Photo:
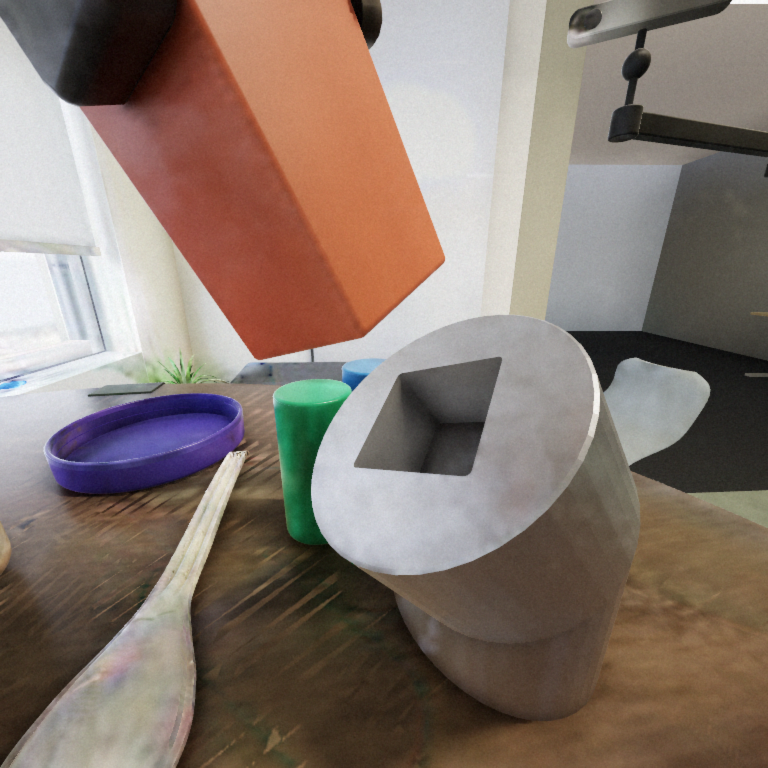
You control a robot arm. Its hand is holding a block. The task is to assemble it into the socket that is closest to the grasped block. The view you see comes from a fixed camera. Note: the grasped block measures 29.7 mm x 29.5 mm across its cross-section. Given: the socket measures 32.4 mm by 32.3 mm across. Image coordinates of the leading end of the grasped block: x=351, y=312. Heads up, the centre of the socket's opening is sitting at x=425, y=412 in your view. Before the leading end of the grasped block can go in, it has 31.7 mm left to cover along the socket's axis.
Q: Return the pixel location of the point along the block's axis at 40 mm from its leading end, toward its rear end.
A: x=218, y=60
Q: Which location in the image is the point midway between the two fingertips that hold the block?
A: x=249, y=66
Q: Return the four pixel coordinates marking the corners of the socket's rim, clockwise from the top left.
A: x=399, y=373, x=503, y=355, x=469, y=476, x=351, y=467
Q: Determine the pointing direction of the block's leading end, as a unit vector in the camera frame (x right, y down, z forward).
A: [0.43, 0.81, 0.41]
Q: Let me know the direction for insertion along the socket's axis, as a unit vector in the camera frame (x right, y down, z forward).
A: [0.55, 0.67, 0.50]
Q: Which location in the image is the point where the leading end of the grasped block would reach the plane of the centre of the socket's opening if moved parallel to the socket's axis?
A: x=432, y=415
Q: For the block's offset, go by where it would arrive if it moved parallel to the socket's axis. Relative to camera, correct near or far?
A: Far
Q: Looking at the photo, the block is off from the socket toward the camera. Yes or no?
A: Yes
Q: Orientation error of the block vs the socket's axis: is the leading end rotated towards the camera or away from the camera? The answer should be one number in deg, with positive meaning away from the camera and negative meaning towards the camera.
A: -6
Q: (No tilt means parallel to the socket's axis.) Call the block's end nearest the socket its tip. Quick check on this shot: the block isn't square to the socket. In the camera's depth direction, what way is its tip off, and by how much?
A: Toward the camera, 6°
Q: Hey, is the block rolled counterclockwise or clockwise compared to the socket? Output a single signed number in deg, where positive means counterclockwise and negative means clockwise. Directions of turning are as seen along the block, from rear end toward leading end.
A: -1
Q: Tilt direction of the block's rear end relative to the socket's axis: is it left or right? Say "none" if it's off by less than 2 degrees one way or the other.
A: right
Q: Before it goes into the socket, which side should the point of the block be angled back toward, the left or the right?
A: It should be angled back toward the right.
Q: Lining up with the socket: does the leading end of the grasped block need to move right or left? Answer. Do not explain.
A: left
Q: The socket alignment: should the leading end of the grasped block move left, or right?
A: left
